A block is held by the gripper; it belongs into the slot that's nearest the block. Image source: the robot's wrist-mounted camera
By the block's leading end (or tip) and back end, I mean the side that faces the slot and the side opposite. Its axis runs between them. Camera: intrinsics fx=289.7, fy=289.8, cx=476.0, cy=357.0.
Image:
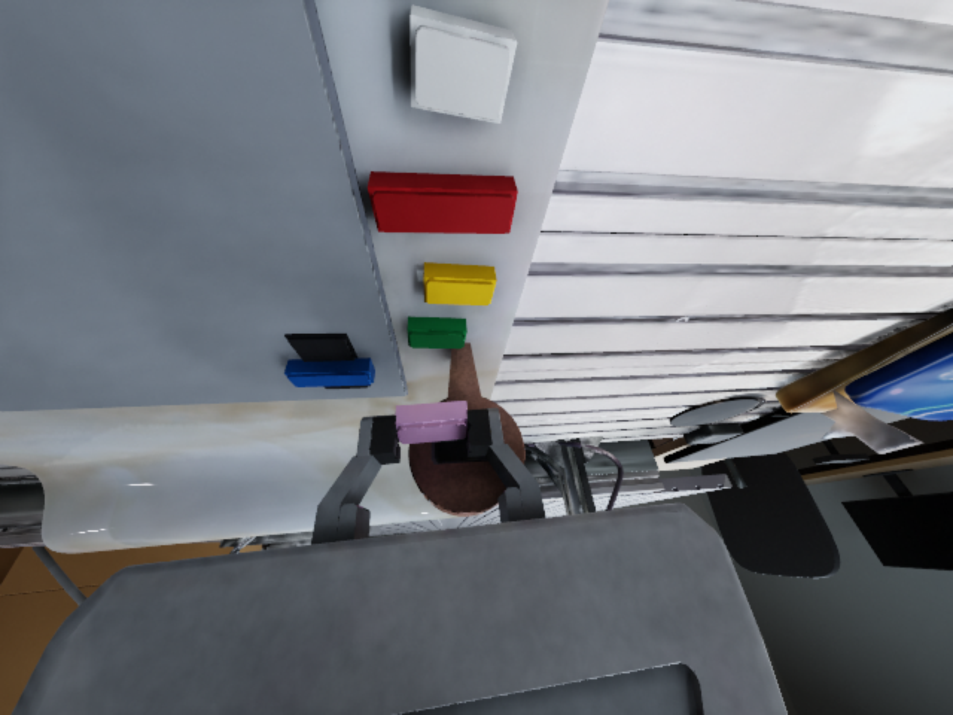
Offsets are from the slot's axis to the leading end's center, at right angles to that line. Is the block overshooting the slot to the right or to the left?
left
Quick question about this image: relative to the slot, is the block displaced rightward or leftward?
It's displaced leftward.
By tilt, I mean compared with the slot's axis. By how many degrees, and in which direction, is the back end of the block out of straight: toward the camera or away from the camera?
12°, away from the camera
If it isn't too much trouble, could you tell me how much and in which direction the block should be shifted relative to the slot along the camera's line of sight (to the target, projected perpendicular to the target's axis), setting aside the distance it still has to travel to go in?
3.9 mm toward the camera
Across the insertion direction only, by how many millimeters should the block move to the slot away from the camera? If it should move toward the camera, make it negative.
-3.9 mm
